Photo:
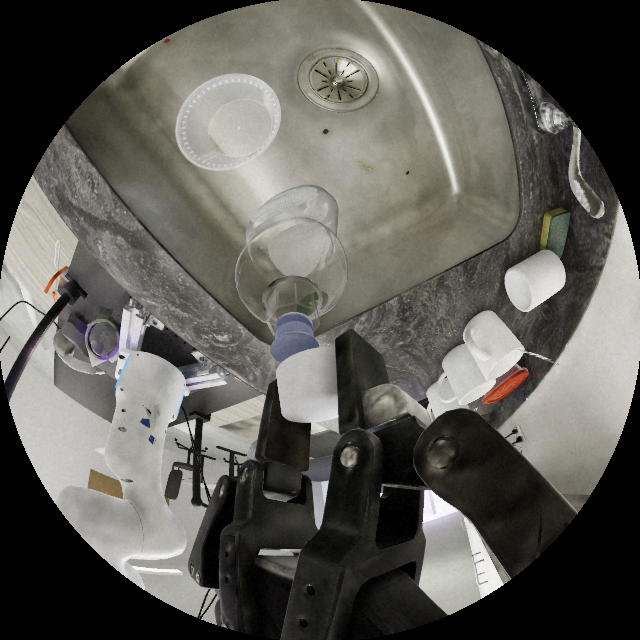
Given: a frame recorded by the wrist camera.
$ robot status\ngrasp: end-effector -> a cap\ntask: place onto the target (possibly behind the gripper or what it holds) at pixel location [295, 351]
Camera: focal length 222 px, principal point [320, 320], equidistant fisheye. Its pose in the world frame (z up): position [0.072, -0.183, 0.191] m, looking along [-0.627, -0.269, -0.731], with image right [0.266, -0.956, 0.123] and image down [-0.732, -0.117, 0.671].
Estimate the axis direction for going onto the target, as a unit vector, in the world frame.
[0.00, 0.00, -1.00]
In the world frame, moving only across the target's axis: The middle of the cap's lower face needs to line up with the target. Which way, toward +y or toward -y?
+y
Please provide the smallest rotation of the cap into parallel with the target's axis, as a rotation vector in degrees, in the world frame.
[-6, 6, 0]
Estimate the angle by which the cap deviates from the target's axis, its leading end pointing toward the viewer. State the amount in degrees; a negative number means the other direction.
8
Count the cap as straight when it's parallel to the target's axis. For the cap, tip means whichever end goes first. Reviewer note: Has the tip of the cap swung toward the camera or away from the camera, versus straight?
The tip has swung 8° toward the camera.
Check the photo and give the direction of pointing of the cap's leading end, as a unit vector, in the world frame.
[0.11, 0.11, -0.99]
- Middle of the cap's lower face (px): [316, 369]
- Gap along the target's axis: 8.8 mm
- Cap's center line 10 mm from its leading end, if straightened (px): [319, 390]
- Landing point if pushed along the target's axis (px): [314, 352]
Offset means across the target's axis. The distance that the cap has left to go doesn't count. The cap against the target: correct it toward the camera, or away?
toward the camera
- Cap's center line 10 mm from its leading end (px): [321, 392]
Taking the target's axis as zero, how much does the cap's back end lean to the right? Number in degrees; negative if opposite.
4
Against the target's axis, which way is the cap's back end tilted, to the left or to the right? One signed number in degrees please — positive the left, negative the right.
-4
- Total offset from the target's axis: 8.0 mm
